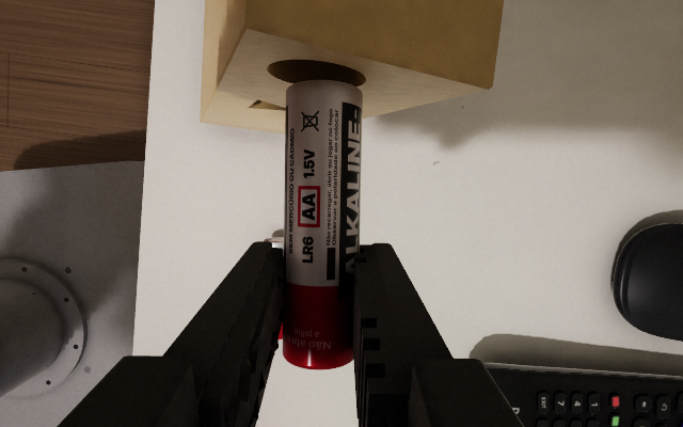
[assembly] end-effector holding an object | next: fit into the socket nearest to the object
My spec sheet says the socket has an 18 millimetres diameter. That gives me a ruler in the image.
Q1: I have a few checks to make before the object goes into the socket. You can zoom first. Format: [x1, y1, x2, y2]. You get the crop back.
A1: [140, 40, 490, 390]
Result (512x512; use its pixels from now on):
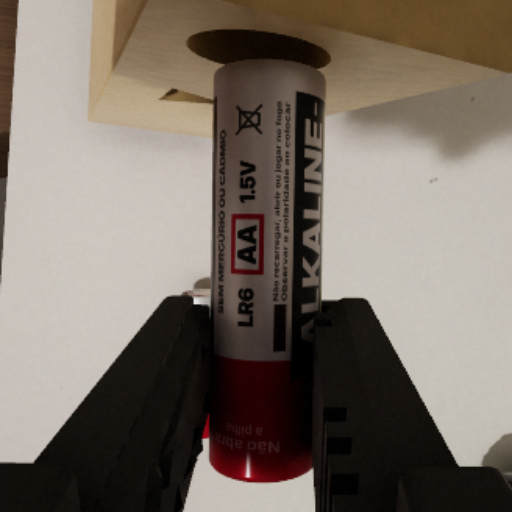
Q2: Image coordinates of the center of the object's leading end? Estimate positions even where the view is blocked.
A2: [270, 74]
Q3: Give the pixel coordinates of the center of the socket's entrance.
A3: [259, 53]
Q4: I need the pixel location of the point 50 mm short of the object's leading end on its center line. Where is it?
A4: [263, 467]
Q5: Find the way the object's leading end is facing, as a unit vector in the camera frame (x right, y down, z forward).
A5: [0.02, -1.00, -0.03]
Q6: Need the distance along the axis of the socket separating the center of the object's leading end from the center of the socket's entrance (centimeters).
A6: 0.24 cm
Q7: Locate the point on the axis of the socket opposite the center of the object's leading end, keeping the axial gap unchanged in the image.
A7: [257, 73]
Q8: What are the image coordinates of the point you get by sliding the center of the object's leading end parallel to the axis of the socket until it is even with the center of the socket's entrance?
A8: [271, 54]
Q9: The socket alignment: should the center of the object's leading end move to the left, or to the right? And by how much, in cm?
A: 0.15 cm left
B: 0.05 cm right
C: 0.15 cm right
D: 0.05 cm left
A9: A
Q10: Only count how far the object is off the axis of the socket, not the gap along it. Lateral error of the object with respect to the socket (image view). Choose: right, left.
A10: Right
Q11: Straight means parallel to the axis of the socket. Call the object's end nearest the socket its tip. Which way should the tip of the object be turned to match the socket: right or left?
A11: Right
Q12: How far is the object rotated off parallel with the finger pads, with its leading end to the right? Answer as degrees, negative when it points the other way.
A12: 0
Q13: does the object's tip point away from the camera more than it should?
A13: yes
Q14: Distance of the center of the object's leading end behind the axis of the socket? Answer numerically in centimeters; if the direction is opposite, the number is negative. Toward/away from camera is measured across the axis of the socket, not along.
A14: -0.02
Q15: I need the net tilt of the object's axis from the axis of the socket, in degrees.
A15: 6 degrees
